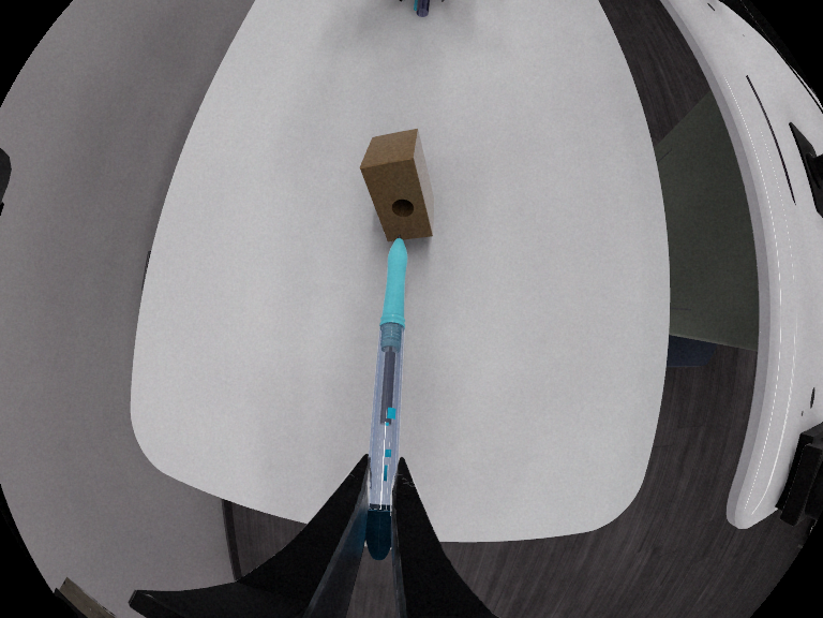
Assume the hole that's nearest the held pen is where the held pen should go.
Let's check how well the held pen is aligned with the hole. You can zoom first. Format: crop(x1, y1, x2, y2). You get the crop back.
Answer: crop(360, 170, 470, 280)
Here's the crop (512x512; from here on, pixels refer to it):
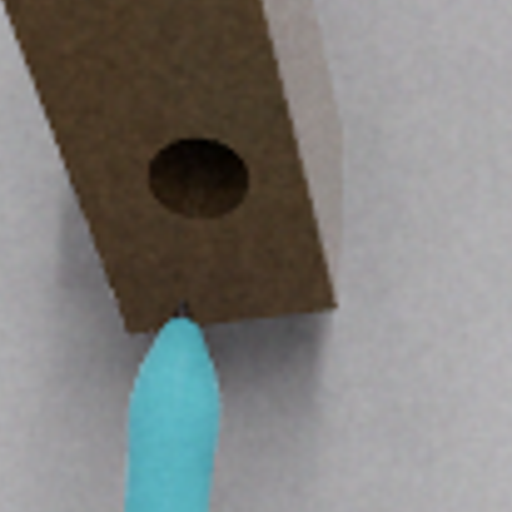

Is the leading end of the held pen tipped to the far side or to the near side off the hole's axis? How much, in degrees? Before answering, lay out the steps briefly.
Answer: If it were straight, the held pen would be seen about 42° from end-on
It's seen about 43° from end-on
Its tail end leans 43 - 42 = 1° to the far side, so its leading end points to the near side
Final answer: 1 degree to the near side

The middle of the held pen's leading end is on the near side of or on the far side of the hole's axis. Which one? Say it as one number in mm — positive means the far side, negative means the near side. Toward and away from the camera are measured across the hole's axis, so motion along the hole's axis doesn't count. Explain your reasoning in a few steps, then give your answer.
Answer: Leading end at (183, 300), hole at (198, 179)
Gap along the axis ≈ 9.5 mm
Pushed straight in, it lands at (192, 246)
Its miss has a component of 67.2 px to the far side
Scale that way ≈ 6.92 px/mm
Offset = 67.2 / 6.92 = 9.7 mm
Final answer: 9.7

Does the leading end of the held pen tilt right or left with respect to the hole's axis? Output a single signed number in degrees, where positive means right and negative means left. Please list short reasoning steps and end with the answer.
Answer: Leading end at (183, 300)
20 mm back along its center line: (172, 435)
If it were straight, that would be at (164, 431)
The difference has a component of 8.1 px right
At about 9.93 px/mm, that's 8.1 / 9.93 = 0.8 mm
Its tail end leans asin(0.8 / 20) = 2° that way, so its leading end points left
Final answer: -2
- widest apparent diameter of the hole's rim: 102 px
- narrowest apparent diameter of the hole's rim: 80 px
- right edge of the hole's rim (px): (249, 187)
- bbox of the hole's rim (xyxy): [147, 138, 249, 219]
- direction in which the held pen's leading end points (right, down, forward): [0.03, -0.83, 0.55]
